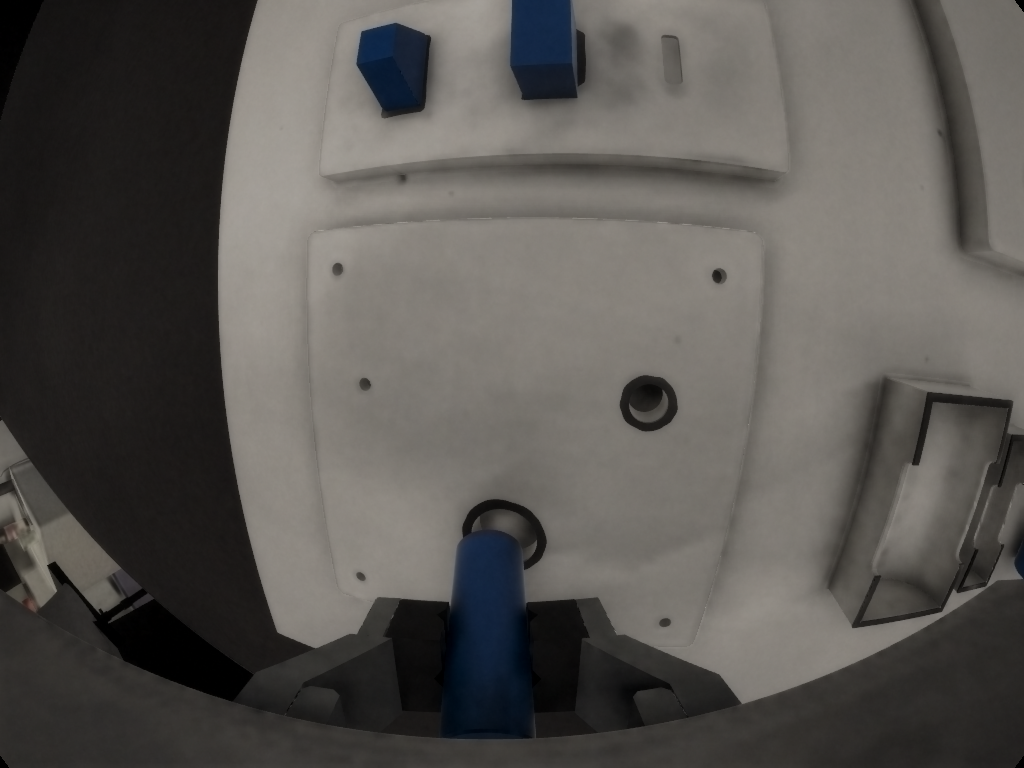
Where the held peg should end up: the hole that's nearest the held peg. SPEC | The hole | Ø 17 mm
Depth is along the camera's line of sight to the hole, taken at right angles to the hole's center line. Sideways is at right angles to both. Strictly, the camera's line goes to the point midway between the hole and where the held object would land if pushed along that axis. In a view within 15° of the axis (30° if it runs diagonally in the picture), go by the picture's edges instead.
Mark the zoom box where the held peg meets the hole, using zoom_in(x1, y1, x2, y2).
zoom_in(270, 368, 670, 768)
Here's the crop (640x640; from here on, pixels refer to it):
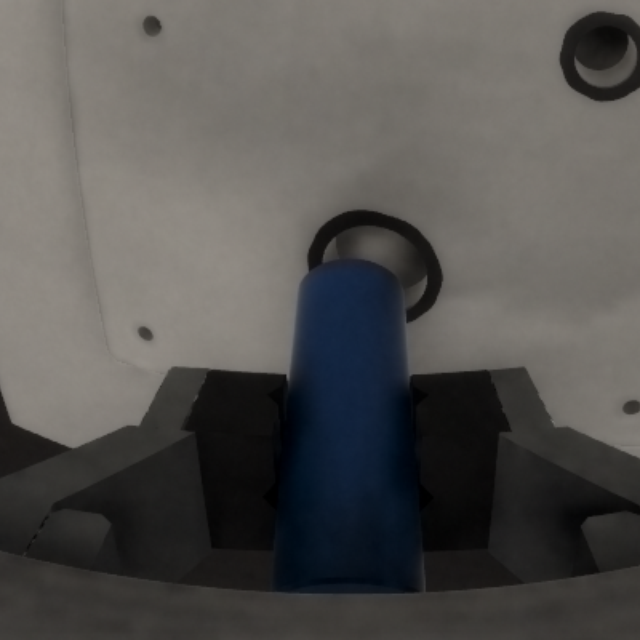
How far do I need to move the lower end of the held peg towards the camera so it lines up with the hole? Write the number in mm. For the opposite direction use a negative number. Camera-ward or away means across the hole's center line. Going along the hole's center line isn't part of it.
1.0
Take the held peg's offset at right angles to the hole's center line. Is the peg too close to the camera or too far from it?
Too far
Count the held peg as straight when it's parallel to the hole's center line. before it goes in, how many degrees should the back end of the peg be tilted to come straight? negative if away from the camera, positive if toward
+4.9°
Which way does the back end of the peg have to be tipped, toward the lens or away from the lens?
Toward the lens
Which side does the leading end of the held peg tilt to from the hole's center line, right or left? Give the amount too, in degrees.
16.6° left
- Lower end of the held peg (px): [350, 295]
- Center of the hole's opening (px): [374, 272]
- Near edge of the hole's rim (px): [393, 230]
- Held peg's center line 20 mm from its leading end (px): [350, 397]
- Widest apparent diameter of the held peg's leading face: 106 px
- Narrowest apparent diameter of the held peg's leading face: 75 px
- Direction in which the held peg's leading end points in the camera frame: [-0.03, -0.37, 0.93]
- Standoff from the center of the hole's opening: 7.0 mm
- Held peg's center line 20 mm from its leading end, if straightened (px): [311, 376]
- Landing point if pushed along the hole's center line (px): [361, 272]
